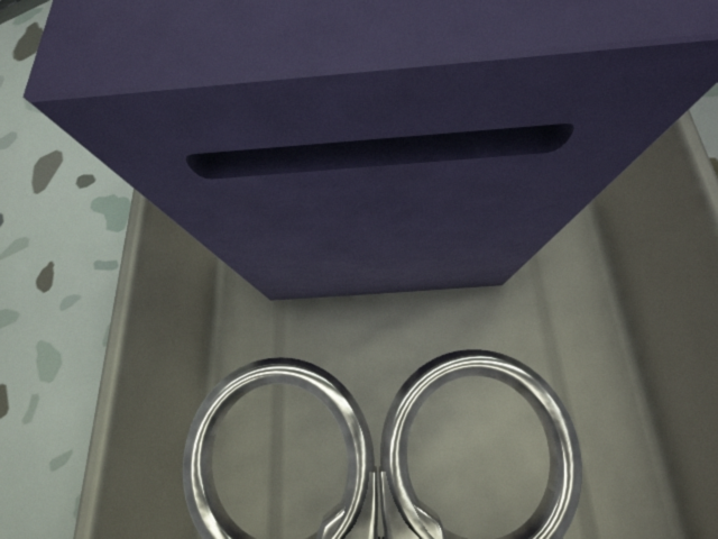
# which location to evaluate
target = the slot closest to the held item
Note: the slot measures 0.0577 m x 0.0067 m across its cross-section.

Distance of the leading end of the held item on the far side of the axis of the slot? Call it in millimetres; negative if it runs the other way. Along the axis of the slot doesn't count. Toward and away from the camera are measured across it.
7.9
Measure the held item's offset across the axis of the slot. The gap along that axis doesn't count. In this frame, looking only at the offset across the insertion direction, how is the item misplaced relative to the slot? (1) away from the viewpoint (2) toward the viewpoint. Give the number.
1
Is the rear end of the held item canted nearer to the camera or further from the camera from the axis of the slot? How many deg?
6 degrees further
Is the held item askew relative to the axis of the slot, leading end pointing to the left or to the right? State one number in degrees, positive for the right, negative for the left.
1
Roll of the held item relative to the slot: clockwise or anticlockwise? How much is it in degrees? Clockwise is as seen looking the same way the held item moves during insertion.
1 degree clockwise
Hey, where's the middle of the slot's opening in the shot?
(375, 153)
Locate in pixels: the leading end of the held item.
(372, 353)
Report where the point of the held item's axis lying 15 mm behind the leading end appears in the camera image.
(378, 464)
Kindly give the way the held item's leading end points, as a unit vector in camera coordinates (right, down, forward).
[-0.04, -0.98, 0.22]
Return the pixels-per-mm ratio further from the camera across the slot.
4.0
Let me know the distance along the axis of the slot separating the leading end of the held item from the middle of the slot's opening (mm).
28.9
